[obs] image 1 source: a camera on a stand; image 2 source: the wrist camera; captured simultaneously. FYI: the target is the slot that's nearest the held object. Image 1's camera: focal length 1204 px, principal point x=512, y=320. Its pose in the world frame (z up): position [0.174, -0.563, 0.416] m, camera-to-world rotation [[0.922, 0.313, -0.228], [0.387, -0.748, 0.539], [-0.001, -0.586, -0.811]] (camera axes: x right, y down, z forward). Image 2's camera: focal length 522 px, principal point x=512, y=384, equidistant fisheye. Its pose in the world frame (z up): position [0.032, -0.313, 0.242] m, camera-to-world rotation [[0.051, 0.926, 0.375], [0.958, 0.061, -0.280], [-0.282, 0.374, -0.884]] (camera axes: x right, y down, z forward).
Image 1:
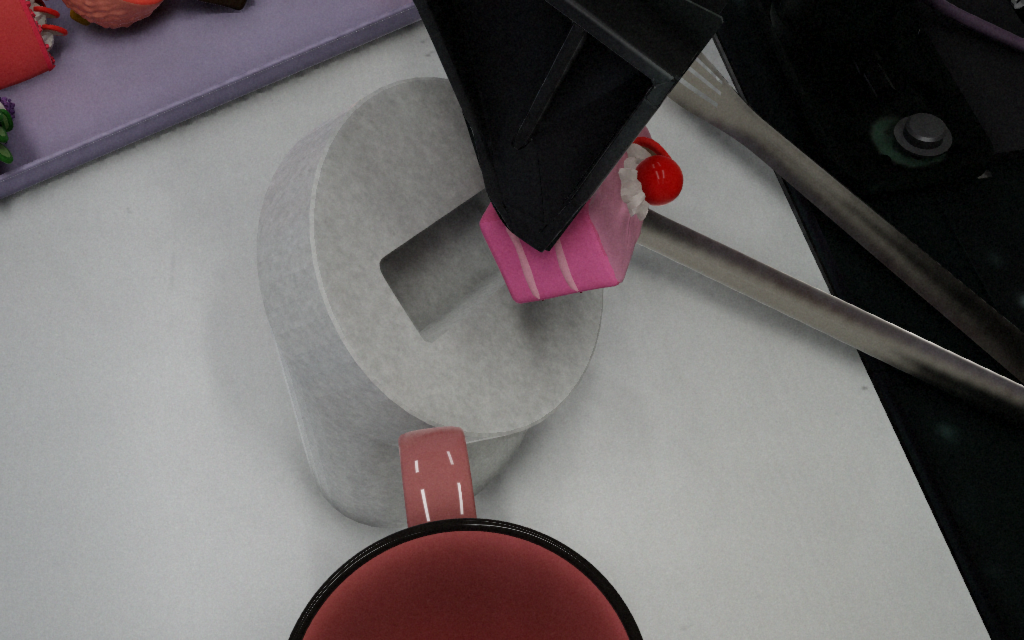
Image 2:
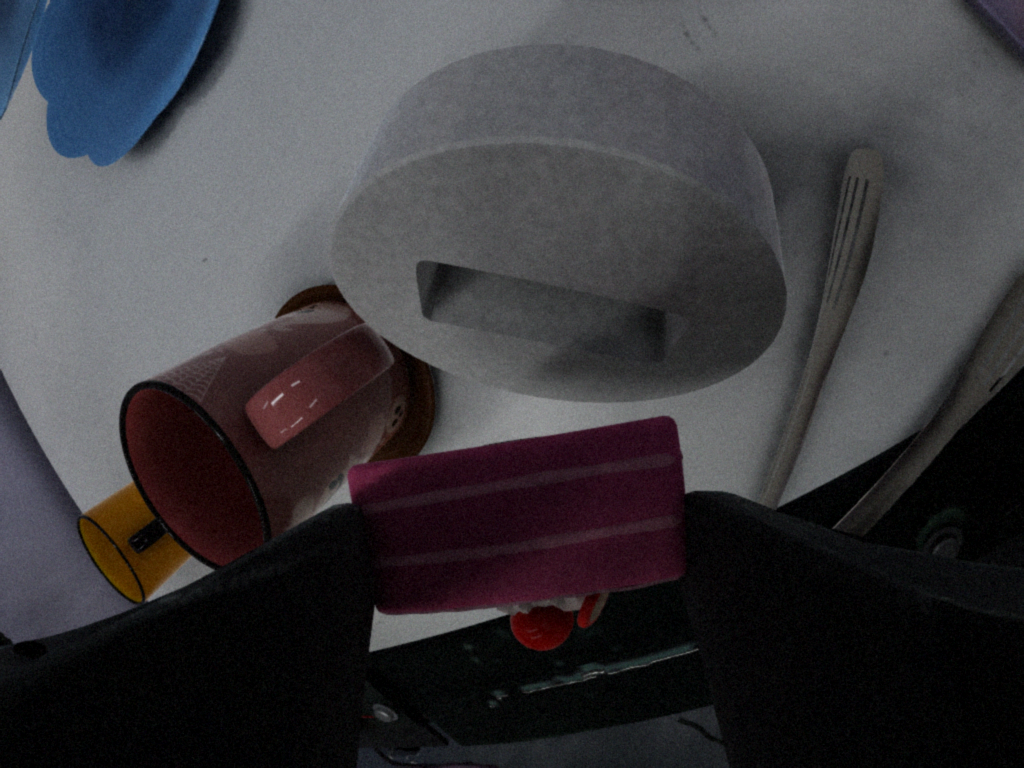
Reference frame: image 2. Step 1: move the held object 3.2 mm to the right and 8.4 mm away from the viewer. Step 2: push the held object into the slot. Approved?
No. Swing the held object's tail end 18° to the left and 14° toward the viewer, pivoting on its leading end. Turn it 10° clockwise, as seen from its tail end. Then make that move, and slide it straight in.
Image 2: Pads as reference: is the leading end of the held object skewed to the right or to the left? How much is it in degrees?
left, 4°
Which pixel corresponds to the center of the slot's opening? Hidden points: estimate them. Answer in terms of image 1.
x=471, y=253
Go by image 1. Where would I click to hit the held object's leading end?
x=525, y=205
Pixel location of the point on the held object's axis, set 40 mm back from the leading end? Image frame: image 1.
x=651, y=174
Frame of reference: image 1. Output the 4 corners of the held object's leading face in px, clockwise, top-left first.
x=534, y=111, x=567, y=185, x=513, y=307, x=472, y=226
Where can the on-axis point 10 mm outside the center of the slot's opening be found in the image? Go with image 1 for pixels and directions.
x=490, y=245
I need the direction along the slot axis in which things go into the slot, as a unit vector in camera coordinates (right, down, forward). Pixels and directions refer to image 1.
[-0.64, 0.20, 0.74]
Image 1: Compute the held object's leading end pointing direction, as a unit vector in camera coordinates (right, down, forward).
[-0.88, 0.18, 0.44]
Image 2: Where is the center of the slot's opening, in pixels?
x=550, y=317
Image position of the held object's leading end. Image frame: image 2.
x=516, y=440
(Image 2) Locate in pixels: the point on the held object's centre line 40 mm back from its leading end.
x=541, y=617
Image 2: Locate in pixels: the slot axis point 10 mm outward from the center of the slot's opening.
x=545, y=351
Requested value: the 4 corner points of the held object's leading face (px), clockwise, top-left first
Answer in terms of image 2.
x=344, y=460, x=681, y=411, x=656, y=420, x=388, y=460
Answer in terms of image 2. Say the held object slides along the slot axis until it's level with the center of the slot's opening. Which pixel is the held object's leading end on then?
x=540, y=298
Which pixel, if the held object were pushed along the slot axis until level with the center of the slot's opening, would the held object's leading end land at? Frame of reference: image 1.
x=451, y=236
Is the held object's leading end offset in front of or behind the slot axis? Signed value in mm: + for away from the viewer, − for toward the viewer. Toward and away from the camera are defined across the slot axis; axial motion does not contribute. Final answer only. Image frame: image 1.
-5.3
